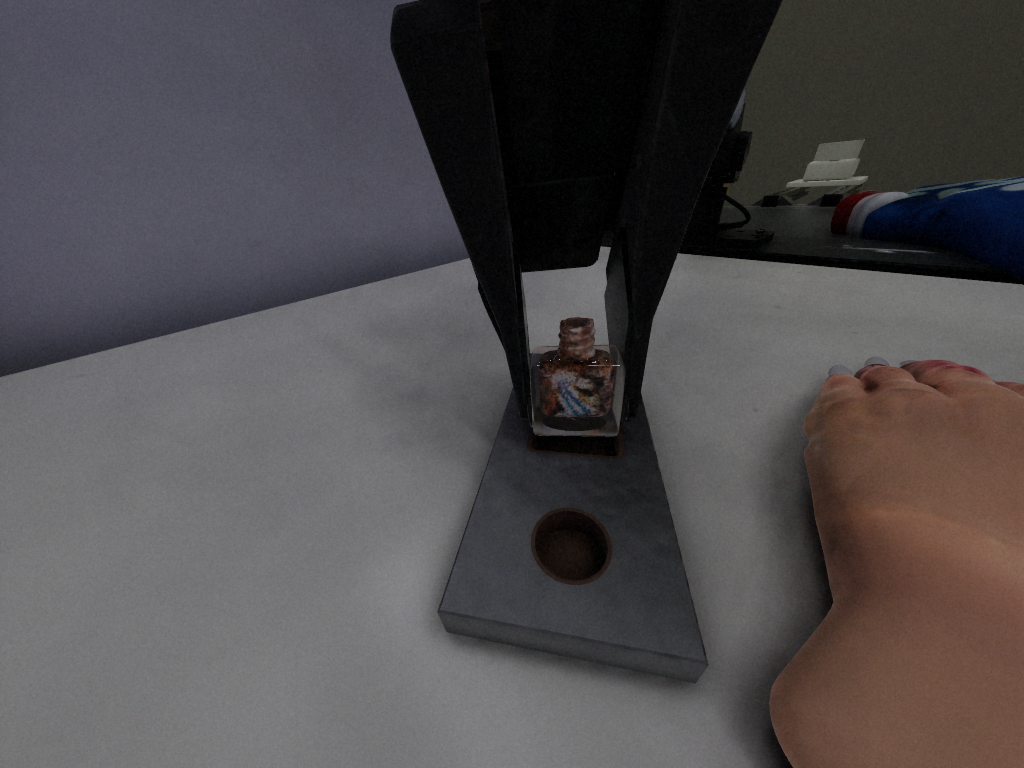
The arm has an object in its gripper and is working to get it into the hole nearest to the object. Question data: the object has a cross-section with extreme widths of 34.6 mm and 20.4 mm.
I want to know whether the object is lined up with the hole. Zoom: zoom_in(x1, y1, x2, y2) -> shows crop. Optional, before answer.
zoom_in(490, 260, 710, 480)
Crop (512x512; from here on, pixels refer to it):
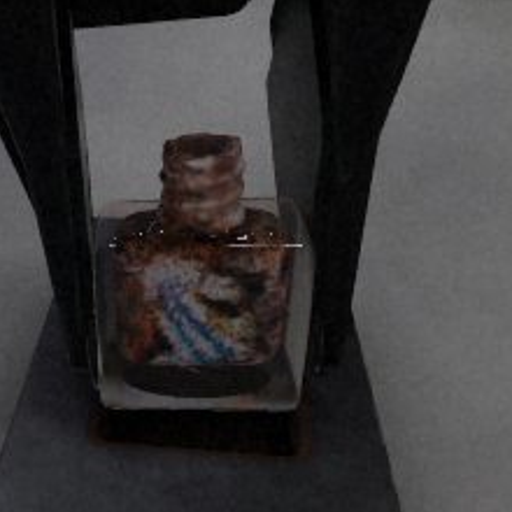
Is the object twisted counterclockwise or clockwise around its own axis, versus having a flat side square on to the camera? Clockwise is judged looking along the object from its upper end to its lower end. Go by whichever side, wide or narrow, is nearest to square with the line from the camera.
Counterclockwise
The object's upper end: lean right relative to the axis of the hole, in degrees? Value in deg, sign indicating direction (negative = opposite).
-0.1
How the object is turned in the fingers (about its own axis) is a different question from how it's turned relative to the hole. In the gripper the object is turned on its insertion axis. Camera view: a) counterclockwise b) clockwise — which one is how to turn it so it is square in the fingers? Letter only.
a
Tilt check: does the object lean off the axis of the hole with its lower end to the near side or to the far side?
Near side
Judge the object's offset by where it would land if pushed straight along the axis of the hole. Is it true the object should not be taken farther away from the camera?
No
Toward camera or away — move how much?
1.6 mm away from the camera.
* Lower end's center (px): (195, 378)
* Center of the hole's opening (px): (197, 406)
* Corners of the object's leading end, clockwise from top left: (105, 346), (282, 347), (301, 416), (99, 413)
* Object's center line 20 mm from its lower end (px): (198, 286)
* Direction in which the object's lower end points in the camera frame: [0.08, 0.85, 0.52]
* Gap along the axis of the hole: 8.3 mm
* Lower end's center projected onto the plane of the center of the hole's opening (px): (194, 412)
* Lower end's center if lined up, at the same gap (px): (199, 373)
